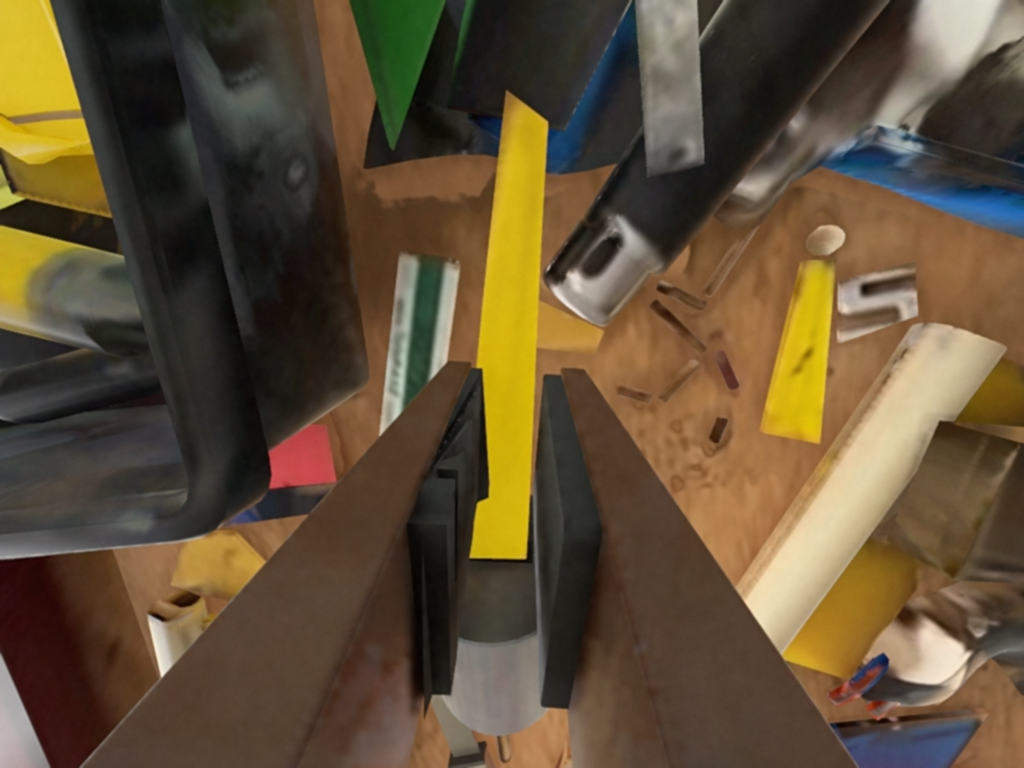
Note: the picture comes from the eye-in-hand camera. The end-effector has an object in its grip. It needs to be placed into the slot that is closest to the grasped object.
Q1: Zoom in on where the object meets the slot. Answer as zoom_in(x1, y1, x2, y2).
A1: zoom_in(300, 360, 620, 680)
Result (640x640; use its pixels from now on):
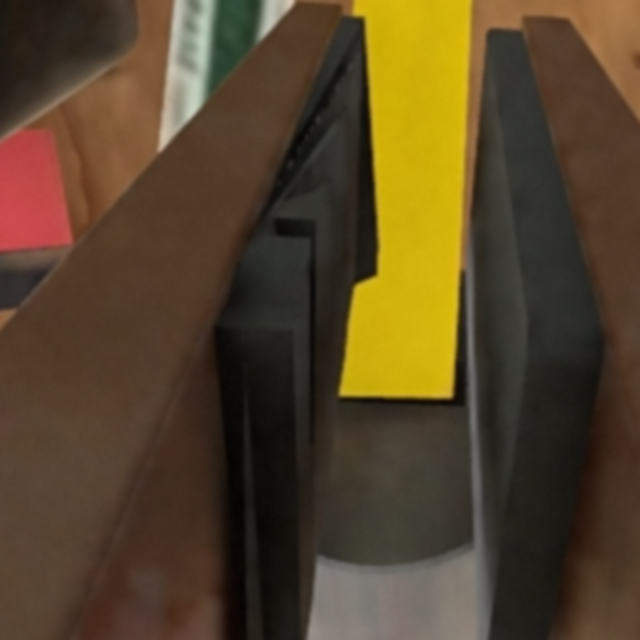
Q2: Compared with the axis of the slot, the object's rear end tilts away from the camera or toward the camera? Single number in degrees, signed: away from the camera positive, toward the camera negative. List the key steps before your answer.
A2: If it were straight, the object would be seen about 34° from end-on
It's seen about 46° from end-on
Its rear end leans 46 - 34 = 12° away from the camera, so its leading end points toward the camera
=> 12
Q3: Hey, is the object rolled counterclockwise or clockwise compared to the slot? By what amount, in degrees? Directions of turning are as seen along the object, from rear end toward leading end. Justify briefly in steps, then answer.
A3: Across its leading end, its midline runs from (315, 387) to (450, 388)
Matched to the slot, that would run from (316, 380) to (451, 394)
So it's rolled about 7° counterclockwise
=> counterclockwise, 7 degrees
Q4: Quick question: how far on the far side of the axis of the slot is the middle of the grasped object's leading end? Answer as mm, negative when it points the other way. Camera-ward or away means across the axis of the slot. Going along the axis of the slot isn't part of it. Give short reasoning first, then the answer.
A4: Leading end at (383, 387), slot at (389, 380)
Gap along the axis ≈ 4.3 mm
Pushed straight in, it lands at (385, 411)
Its miss has a component of 30.1 px toward the camera
Scale that way ≈ 7.91 px/mm
Offset = 30.1 / 7.91 = 3.8 mm
=> -3.8
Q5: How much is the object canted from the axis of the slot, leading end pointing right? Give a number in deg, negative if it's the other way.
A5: -7
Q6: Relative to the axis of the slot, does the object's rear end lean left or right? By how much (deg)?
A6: right, 7 degrees
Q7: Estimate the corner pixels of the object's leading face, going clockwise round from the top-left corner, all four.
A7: (316, 378), (449, 380), (452, 397), (314, 395)
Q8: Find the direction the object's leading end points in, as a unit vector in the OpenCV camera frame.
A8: [-0.08, 0.95, 0.31]
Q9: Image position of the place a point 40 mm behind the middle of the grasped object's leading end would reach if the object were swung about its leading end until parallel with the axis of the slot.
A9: (362, 86)
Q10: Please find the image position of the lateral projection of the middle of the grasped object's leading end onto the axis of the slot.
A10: (387, 357)
